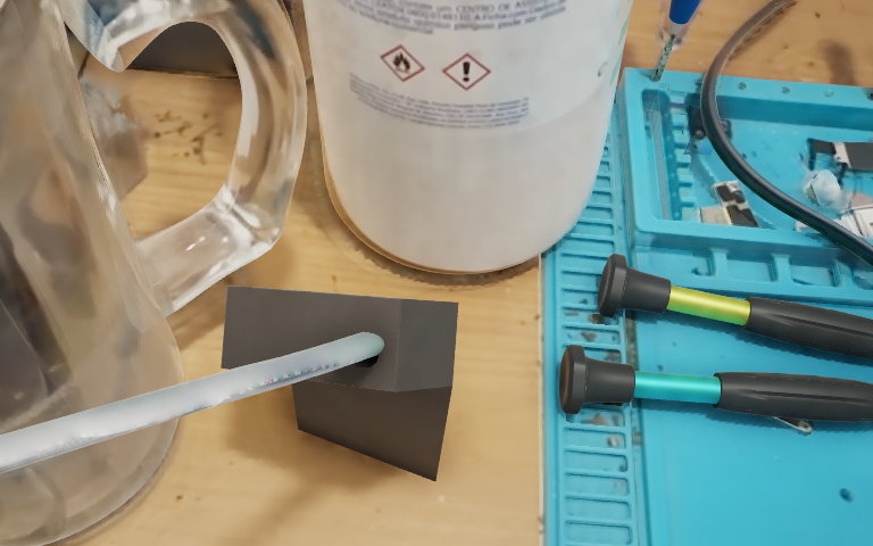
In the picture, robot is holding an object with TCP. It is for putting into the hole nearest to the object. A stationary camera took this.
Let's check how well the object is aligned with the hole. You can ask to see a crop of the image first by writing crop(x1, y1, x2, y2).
crop(250, 220, 440, 410)
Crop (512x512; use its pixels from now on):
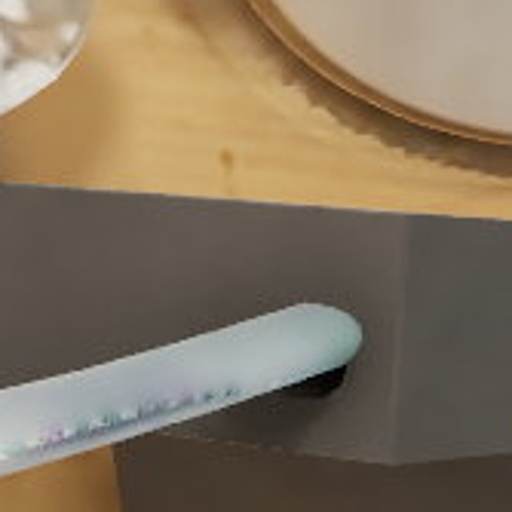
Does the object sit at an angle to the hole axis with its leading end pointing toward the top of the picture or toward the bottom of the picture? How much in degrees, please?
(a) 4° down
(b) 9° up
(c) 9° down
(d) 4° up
b
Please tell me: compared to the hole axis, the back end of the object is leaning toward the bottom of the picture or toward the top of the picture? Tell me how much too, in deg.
9° down
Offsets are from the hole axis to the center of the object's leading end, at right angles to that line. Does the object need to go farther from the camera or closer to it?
Farther from the camera, by 4.1 mm.
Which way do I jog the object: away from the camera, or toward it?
away
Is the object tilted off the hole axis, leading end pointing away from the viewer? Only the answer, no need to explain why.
yes
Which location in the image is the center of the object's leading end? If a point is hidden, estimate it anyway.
(334, 330)
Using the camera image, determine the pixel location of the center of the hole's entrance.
(299, 358)
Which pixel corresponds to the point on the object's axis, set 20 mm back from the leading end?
(182, 380)
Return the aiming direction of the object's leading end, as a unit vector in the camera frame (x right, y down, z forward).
[0.42, -0.09, 0.91]
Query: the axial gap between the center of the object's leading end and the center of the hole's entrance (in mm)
1.6
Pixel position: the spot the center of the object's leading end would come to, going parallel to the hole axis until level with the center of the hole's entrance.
(347, 330)
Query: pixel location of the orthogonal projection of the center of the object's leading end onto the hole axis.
(286, 358)
